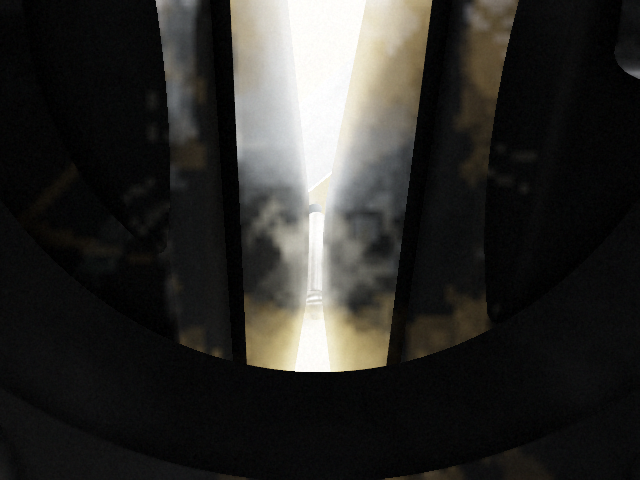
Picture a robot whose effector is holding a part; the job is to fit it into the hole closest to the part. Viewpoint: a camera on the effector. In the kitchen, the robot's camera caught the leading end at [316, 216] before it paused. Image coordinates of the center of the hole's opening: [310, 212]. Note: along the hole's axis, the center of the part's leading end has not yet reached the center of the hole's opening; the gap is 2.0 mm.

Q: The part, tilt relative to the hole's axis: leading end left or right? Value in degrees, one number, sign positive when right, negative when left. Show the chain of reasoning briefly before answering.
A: Leading end at [316, 216]
20 mm back along its center line: [314, 280]
If it were straight, that would be at [350, 273]
The difference has a component of 34.3 px left
At about 4.03 px/mm, that's 34.3 / 4.03 = 8.5 mm
Its back end leans asin(8.5 / 20) = 25° that way, so its leading end points right
=> 25
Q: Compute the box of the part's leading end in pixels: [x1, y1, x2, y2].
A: [306, 210, 326, 222]
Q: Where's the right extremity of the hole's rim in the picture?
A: [321, 206]
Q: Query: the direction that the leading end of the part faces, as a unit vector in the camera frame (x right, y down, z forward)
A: [0.02, -0.82, 0.57]
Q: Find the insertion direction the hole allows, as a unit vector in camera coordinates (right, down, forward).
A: [-0.43, -0.74, 0.52]
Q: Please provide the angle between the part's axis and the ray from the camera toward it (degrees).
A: 52
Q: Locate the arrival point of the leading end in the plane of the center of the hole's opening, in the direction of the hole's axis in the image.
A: [313, 211]
